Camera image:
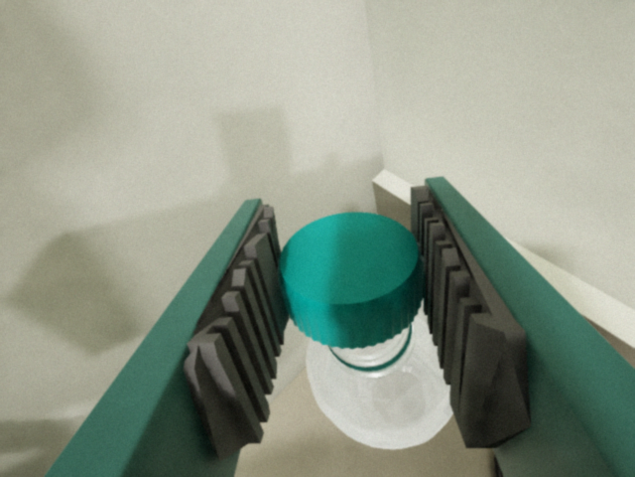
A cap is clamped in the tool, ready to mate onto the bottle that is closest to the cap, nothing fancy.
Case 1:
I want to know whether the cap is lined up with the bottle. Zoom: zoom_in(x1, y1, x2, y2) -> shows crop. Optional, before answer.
zoom_in(210, 150, 510, 450)
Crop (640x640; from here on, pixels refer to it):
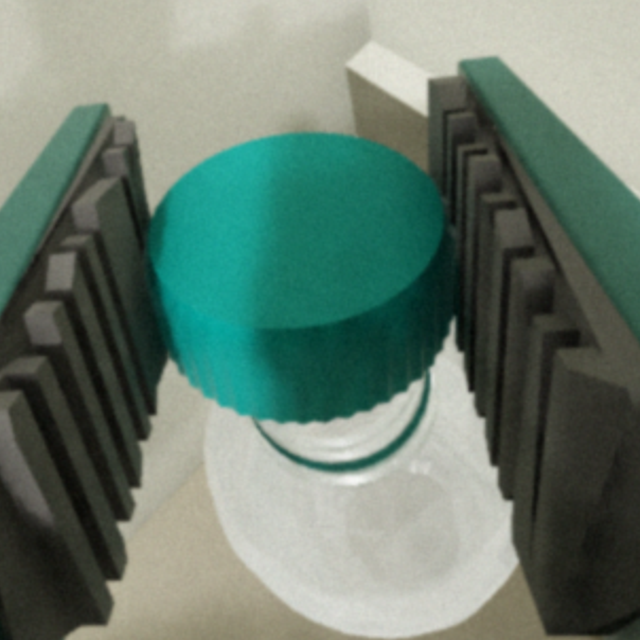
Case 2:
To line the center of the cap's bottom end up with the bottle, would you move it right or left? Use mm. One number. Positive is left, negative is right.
0
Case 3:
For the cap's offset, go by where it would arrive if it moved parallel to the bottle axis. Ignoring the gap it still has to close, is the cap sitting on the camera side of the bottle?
Yes
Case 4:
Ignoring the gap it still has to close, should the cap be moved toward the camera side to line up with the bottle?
No
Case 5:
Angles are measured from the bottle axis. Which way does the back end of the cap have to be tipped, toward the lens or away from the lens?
Toward the lens
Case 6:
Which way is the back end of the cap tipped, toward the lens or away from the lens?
Away from the lens
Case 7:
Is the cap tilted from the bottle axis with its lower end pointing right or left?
Left
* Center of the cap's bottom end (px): (302, 296)
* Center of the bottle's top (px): (323, 350)
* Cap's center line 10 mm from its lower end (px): (293, 229)
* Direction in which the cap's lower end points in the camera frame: [0.16, 0.78, 0.61]
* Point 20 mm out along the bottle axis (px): (301, 300)
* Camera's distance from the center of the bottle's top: 10.4 cm
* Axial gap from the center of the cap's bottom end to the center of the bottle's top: 28 mm
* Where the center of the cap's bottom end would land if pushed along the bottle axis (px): (333, 367)
